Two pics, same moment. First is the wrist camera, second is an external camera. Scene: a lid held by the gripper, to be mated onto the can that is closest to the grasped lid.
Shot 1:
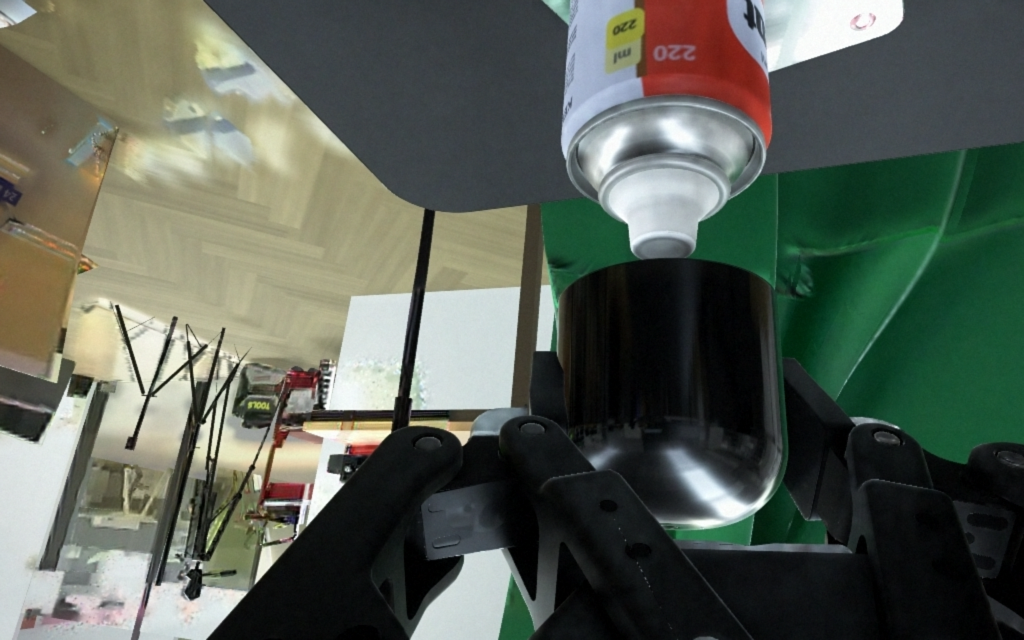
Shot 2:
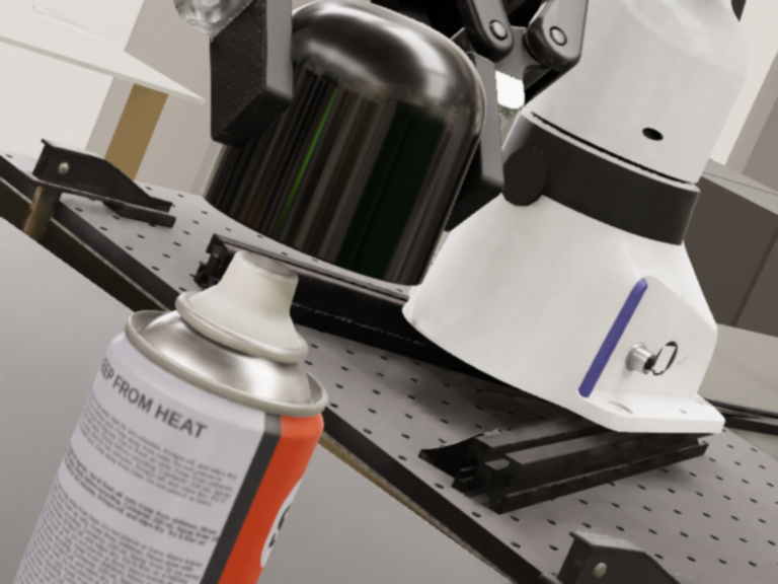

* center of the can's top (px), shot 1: x=662, y=250
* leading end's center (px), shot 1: x=663, y=307
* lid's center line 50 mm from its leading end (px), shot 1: x=668, y=512
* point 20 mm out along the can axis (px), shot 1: x=662, y=327
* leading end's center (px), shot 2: x=312, y=237
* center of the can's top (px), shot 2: x=268, y=263
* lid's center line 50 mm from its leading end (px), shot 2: x=397, y=29
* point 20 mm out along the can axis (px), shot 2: x=301, y=183
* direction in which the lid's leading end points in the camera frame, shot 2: [-0.38, 0.91, 0.15]
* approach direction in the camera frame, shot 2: [-0.39, 0.90, 0.19]
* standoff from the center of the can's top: 10.9 mm
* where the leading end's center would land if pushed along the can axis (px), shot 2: x=293, y=281
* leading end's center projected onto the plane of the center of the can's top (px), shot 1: x=663, y=268
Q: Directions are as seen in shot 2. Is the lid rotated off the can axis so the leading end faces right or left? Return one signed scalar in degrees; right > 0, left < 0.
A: +0.5
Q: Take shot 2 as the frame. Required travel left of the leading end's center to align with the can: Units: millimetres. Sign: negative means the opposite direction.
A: +6.8
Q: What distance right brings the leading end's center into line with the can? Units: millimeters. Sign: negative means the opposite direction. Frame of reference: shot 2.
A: -6.8
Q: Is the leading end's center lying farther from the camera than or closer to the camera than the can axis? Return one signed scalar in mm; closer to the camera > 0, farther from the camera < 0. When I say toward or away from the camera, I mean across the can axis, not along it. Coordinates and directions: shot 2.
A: +7.7
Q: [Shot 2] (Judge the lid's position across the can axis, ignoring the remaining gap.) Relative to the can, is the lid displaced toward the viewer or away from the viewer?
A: Toward the viewer
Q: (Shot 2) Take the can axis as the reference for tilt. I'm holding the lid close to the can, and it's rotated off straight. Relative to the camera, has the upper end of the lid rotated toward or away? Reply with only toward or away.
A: away
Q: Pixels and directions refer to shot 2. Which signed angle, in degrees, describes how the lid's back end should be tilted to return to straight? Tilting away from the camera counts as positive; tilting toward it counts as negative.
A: -2.3°
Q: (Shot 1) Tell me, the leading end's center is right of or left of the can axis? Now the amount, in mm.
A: right, 0.3 mm
